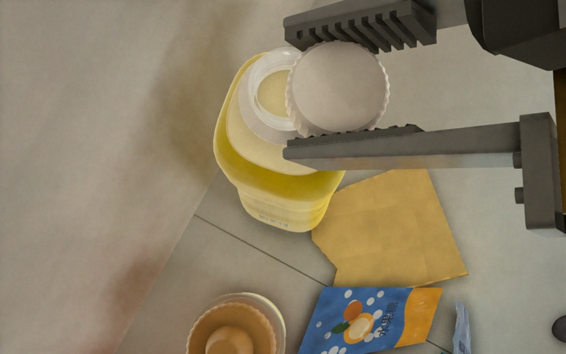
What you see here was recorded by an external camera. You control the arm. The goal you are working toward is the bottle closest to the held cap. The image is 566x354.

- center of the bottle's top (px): (287, 83)
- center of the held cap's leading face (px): (333, 101)
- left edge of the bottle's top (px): (248, 80)
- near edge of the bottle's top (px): (283, 121)
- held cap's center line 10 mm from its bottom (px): (337, 91)
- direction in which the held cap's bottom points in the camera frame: [-0.03, 0.16, 0.99]
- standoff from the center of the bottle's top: 0.44 cm
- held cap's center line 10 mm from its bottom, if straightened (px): (335, 91)
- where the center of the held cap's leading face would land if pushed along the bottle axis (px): (332, 105)
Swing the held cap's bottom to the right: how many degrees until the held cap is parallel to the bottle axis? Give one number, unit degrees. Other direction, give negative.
2
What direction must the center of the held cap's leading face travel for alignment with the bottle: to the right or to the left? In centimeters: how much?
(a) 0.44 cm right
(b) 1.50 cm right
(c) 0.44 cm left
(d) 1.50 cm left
d
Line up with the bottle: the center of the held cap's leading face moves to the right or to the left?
left
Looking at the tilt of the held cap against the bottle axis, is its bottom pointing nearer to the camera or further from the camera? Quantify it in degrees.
0°
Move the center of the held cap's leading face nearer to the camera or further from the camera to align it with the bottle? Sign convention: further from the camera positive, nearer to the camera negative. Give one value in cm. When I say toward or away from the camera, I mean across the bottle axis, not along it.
0.56
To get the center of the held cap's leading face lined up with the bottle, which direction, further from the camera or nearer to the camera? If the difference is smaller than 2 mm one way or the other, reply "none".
further
